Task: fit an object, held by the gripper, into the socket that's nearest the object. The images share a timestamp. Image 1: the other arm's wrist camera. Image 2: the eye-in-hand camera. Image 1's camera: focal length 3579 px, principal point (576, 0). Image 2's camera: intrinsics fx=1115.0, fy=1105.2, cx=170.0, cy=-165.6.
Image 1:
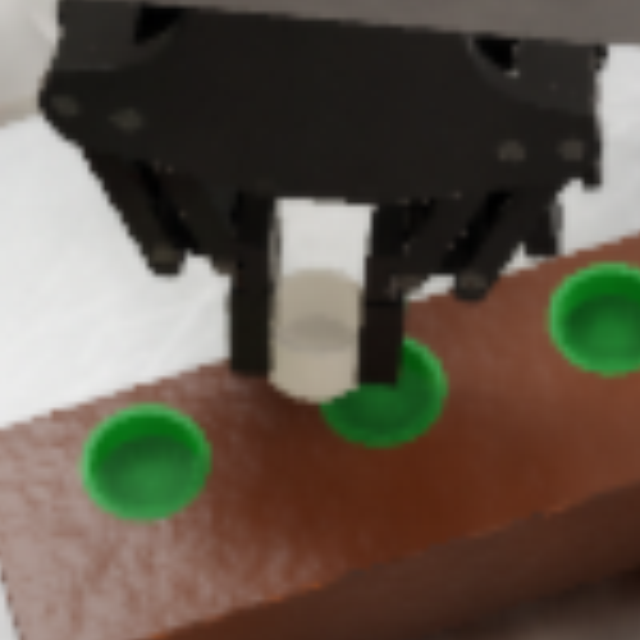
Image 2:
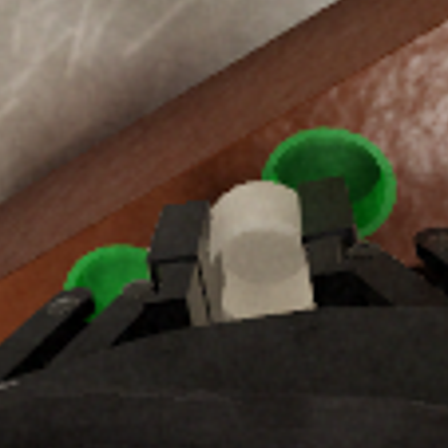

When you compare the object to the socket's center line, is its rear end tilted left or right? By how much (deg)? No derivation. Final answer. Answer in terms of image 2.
Right, 2°

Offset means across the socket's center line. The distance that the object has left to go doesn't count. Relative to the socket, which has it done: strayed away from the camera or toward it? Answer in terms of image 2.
away

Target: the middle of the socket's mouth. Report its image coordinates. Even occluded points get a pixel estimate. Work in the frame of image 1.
(381, 389)

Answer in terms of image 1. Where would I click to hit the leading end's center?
(316, 358)

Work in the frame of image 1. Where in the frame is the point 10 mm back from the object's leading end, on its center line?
(317, 324)

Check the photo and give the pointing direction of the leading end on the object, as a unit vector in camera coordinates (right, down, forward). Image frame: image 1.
[-0.07, 0.65, 0.75]

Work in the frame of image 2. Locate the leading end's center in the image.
(263, 233)

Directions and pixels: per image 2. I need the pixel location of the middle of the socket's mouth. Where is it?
(328, 187)

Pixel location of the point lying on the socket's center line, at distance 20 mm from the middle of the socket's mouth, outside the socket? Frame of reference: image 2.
(332, 260)

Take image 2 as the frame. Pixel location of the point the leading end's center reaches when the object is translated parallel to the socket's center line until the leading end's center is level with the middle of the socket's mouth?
(264, 197)

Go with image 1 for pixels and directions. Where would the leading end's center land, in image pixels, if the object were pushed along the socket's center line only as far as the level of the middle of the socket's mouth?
(319, 387)

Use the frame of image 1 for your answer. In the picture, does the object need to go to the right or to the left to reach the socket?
It needs to go to the right.

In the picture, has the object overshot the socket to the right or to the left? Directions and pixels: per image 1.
It has overshot to the left.
